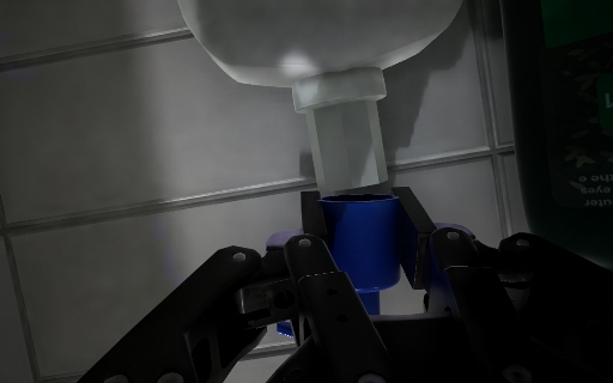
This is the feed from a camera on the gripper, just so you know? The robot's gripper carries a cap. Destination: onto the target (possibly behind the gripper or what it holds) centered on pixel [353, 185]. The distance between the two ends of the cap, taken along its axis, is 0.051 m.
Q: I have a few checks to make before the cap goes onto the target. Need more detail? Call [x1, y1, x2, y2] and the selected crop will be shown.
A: [260, 140, 460, 340]
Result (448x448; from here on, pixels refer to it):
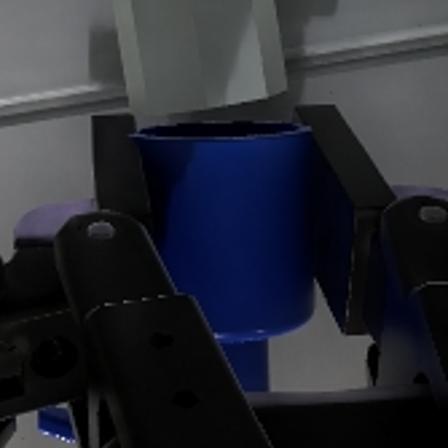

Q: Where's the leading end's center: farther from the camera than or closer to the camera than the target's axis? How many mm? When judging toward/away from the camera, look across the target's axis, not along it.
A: Unclear from this view: probably between 11.0 mm closer and 12.0 mm farther. A closer look or another angle would help.

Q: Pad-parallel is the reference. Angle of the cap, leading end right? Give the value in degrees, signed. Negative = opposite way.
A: 0

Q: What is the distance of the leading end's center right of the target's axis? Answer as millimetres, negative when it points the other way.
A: 0.8

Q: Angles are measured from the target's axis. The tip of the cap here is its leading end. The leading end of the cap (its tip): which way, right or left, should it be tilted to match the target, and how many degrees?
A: Left, 7°

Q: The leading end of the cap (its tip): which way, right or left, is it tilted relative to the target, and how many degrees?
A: Right, 7°

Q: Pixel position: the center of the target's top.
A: [208, 102]

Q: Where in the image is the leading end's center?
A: [218, 129]

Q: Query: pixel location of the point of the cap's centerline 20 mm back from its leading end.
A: [222, 250]

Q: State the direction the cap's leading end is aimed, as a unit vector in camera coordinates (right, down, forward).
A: [-0.04, -1.00, -0.08]

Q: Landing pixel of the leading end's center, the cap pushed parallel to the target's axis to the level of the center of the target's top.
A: [213, 100]
